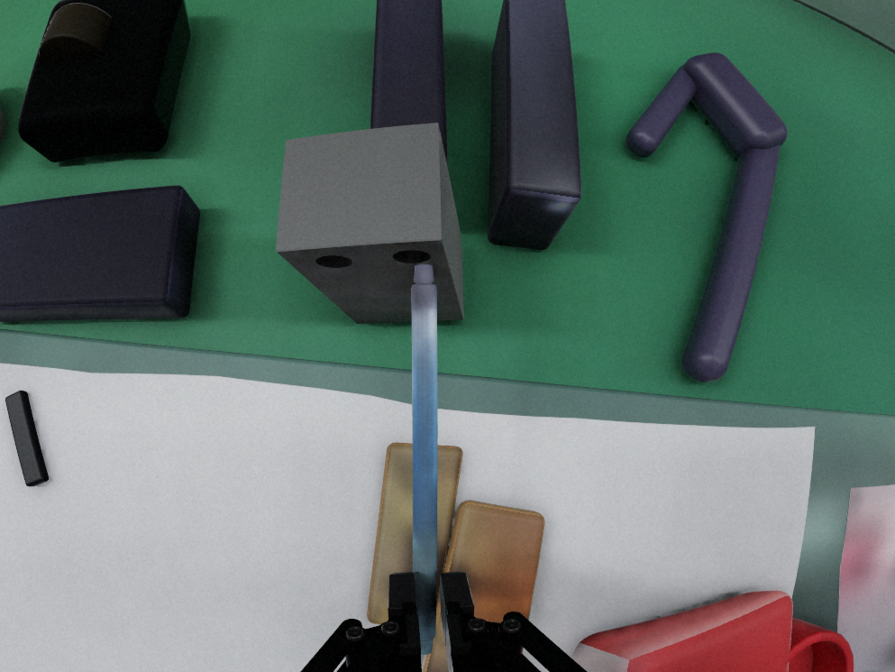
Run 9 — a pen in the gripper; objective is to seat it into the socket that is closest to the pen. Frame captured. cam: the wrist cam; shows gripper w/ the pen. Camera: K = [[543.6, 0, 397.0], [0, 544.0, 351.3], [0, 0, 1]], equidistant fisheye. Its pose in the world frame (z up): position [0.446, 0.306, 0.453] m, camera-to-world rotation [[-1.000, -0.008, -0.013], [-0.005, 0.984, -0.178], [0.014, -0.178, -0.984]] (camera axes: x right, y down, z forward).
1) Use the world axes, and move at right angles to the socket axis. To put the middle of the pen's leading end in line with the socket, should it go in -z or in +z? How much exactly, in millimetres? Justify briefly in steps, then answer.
Move right ≈ -3.9 mm, along [-1.00, 0.00, 0.05]
Move away from the camera ≈ 3.5 mm, along [-0.05, 0.00, -1.00]
z: -3.9 × 0.05 + 3.5 × -1.0 = -3.7 mm
=> 3.7 mm -z
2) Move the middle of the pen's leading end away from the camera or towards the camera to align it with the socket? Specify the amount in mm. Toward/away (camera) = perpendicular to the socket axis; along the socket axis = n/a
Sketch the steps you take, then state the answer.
Leading end at [423, 265], socket at [411, 256]
Gap along the axis ≈ 4.3 mm
Pushed straight in, it lands at [423, 253]
Its miss has a component of 3.8 px towards the camera
Scale that way ≈ 1.08 px/mm
Offset = 3.8 / 1.08 = 3.5 mm
=> 3.5 mm away
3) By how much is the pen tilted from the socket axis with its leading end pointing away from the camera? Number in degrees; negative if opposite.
-10
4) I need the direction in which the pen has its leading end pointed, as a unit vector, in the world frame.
[0.01, -0.98, 0.18]
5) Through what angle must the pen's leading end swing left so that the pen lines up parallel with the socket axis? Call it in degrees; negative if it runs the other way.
0
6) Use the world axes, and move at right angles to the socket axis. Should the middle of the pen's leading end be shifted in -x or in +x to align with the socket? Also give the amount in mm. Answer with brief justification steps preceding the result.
Move right ≈ -3.9 mm, along [-1.00, 0.00, 0.05]
Move away from the camera ≈ 3.5 mm, along [-0.05, 0.00, -1.00]
x: -3.9 × -1.0 + 3.5 × -0.05 = 3.7 mm
=> 3.7 mm +x
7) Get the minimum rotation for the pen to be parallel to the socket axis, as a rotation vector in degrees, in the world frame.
[10, 0, -1]
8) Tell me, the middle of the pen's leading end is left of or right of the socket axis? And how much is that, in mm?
3.9 mm right
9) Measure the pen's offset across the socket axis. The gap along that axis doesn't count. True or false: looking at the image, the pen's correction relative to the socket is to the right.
False
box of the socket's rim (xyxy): [392, 250, 430, 263]
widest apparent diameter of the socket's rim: 38 px
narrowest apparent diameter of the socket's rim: 13 px
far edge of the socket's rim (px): [411, 263]
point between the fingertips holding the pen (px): [426, 583]
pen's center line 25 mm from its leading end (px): [424, 344]
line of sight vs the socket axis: 70 deg
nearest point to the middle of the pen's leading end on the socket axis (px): [411, 269]
